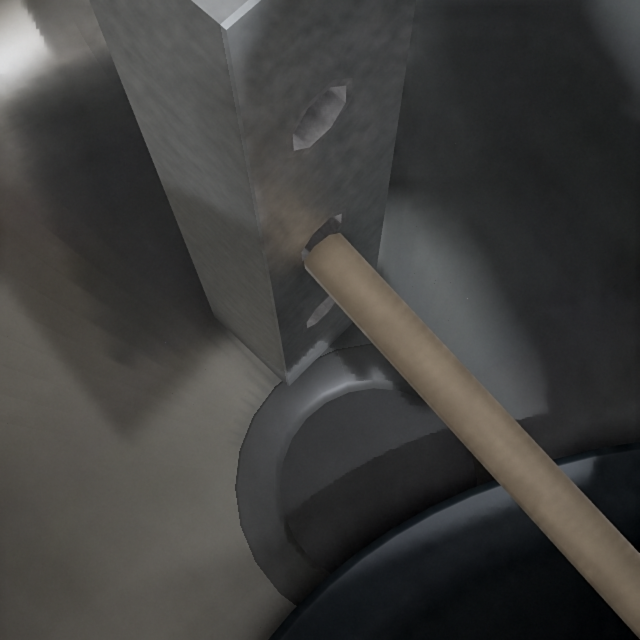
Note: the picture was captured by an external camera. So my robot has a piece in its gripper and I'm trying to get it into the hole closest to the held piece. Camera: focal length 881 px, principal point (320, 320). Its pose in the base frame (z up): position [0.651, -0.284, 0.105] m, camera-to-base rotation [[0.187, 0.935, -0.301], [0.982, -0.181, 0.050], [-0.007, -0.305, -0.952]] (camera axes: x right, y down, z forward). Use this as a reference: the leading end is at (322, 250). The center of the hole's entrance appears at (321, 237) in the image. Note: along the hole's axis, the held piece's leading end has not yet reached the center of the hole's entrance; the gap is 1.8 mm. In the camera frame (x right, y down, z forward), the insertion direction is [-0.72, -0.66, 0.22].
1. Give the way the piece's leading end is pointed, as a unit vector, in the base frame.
[-0.87, -0.48, -0.04]
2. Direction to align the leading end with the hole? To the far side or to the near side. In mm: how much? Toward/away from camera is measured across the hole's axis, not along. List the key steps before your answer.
Leading end at (322, 250), hole at (321, 237)
Gap along the axis ≈ 1.8 mm
Pushed straight in, it lands at (316, 245)
Its miss has a component of 1.2 px to the far side
Scale that way ≈ 1.26 px/mm
Offset = 1.2 / 1.26 = 1.0 mm
Final answer: Near side, 1.0 mm
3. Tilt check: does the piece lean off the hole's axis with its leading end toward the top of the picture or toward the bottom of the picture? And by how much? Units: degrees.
Up, 5 deg
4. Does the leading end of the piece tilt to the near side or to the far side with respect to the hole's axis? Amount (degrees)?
Far side, 4 deg
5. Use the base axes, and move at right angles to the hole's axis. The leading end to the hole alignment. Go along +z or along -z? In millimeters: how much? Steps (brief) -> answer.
Move toward the bottom of the picture ≈ -2.0 mm, along [0.55, -0.78, -0.29]
Move to the far side ≈ -1.0 mm, along [-0.16, 0.23, -0.96]
z: -2.0 × -0.29 + -1.0 × -0.96 = 1.5 mm
Final answer: +z, 1.5 mm
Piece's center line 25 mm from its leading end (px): (398, 333)
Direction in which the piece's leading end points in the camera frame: [-0.64, -0.72, 0.28]
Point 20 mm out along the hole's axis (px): (389, 297)
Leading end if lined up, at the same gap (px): (327, 242)
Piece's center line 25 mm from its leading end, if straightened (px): (407, 326)
